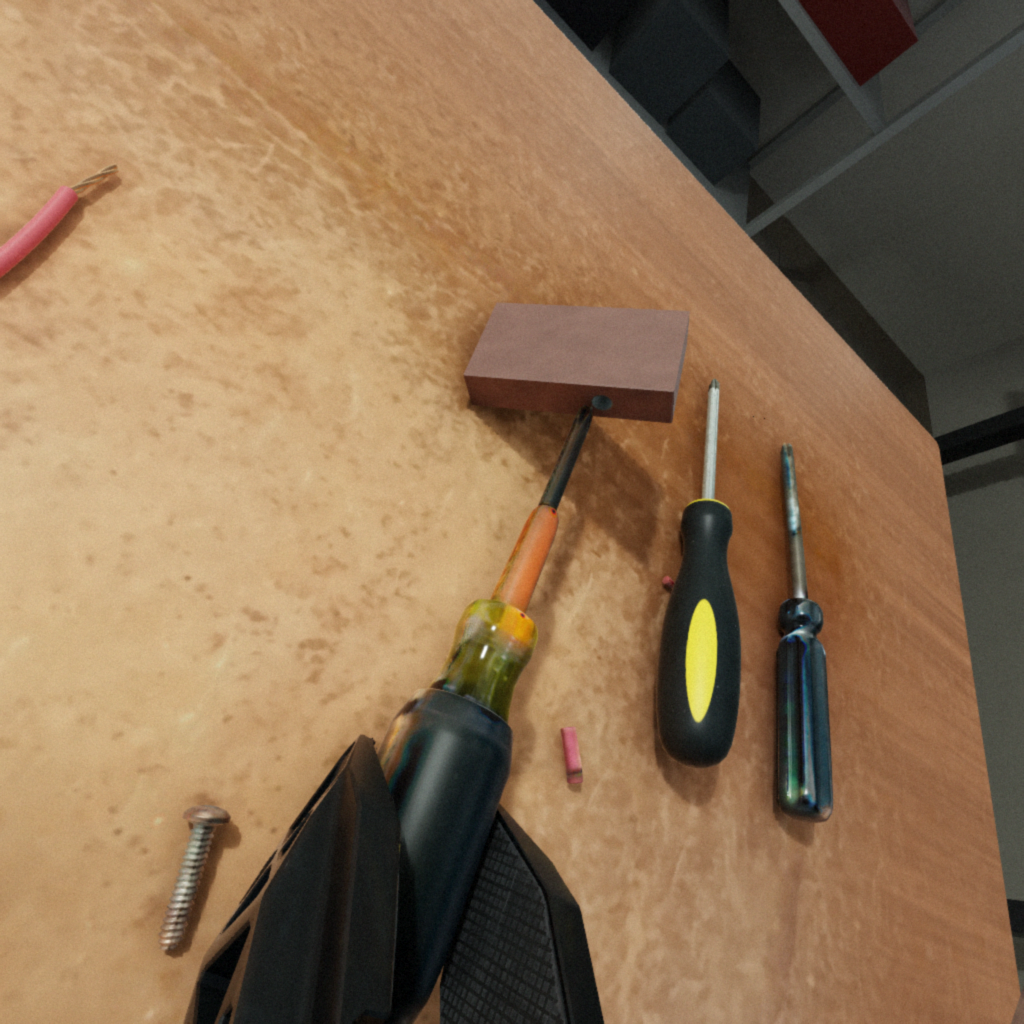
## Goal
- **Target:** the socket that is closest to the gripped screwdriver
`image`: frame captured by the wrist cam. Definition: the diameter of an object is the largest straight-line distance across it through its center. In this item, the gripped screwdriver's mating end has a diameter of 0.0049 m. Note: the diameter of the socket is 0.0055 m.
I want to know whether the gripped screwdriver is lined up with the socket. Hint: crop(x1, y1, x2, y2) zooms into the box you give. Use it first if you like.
crop(520, 370, 660, 510)
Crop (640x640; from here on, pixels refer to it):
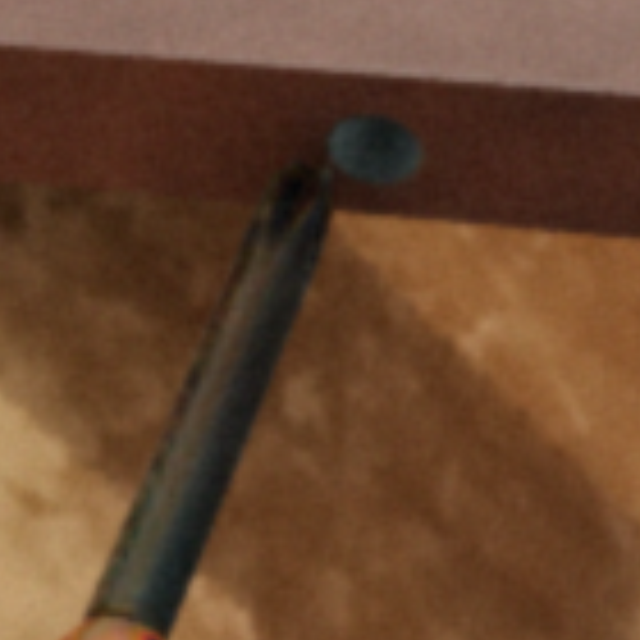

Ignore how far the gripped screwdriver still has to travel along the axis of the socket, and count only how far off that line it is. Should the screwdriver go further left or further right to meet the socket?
right

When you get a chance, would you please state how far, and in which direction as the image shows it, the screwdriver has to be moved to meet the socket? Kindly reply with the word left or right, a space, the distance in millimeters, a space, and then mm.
right 3 mm

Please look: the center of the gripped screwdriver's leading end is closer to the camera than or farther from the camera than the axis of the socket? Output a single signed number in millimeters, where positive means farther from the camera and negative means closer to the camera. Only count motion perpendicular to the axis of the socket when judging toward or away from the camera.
2

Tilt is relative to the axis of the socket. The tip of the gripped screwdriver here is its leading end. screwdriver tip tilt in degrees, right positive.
4.9

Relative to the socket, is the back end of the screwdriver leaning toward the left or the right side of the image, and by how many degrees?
Toward the left side, 4.9 degrees
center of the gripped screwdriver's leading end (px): (312, 175)
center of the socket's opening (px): (374, 150)
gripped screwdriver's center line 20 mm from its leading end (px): (212, 411)
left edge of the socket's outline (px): (330, 138)
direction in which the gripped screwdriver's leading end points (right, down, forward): [0.35, -0.77, 0.53]
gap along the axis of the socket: 1 mm
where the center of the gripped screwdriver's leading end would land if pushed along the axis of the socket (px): (315, 163)
